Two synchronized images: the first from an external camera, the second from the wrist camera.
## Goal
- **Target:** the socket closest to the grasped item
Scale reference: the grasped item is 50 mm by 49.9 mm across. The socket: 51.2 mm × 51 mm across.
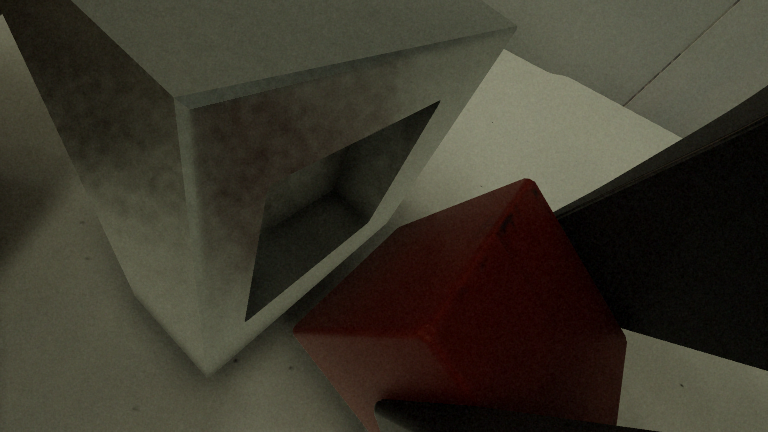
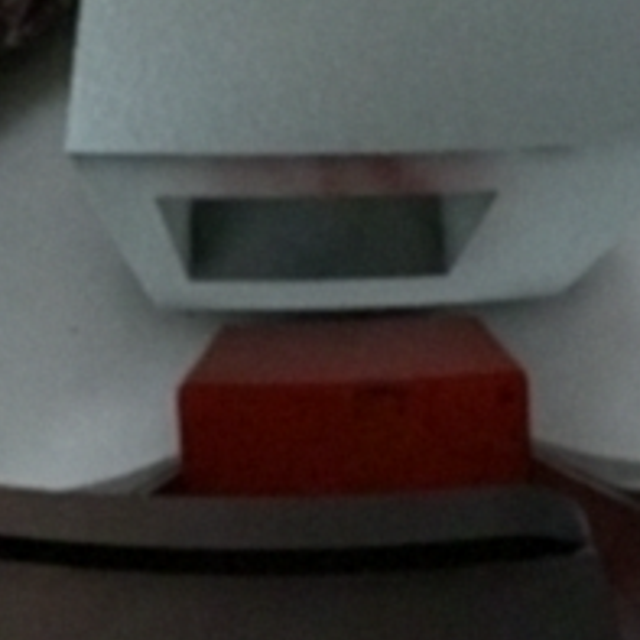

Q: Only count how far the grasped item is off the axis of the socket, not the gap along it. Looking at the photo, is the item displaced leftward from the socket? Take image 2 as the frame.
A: No
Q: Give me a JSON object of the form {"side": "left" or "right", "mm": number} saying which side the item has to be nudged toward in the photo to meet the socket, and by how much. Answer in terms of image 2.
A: {"side": "left", "mm": 4}
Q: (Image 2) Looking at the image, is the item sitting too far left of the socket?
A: No
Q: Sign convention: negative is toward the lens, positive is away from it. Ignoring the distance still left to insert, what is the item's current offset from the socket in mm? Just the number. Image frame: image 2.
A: 1
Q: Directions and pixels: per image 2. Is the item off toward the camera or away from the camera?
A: away from the camera
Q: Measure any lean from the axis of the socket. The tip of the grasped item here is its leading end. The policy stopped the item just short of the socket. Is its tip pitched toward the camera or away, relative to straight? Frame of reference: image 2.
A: Its tip is pitched toward the camera.
